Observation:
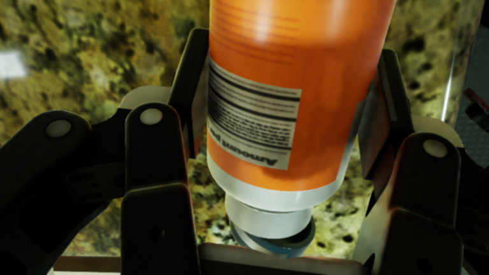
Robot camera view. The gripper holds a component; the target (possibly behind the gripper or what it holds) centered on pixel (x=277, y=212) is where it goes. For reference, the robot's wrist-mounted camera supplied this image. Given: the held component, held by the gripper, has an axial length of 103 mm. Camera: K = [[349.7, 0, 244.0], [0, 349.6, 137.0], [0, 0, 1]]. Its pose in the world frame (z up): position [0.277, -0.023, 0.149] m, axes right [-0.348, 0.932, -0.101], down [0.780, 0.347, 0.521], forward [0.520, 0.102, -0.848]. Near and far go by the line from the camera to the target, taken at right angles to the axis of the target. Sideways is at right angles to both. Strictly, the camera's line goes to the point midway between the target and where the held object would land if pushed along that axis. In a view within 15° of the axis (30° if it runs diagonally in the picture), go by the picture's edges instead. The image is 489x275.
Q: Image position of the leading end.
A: (268, 204)

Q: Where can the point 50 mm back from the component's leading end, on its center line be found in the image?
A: (285, 90)

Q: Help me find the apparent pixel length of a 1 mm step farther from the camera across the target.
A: 1.4

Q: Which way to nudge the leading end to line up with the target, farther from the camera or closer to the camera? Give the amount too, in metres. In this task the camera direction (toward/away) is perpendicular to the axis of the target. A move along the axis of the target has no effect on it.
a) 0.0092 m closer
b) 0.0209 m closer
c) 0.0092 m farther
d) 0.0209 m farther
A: d

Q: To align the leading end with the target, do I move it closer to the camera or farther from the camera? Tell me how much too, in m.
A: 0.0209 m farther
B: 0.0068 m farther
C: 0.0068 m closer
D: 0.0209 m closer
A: A

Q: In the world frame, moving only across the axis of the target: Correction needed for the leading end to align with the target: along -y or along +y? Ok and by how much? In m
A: +y, 0.0116 m

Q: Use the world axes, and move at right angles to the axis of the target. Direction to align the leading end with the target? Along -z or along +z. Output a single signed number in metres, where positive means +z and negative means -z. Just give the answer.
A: -0.0181

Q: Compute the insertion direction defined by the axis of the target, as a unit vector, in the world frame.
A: [1.00, 0.00, 0.00]

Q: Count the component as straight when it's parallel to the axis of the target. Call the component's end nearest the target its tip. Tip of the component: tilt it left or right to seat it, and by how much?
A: Left by 15°

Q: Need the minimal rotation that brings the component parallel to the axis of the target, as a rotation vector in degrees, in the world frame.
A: [0, -1, -16]

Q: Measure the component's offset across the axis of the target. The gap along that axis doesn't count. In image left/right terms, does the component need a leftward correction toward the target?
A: No

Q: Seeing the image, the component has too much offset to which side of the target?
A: The left
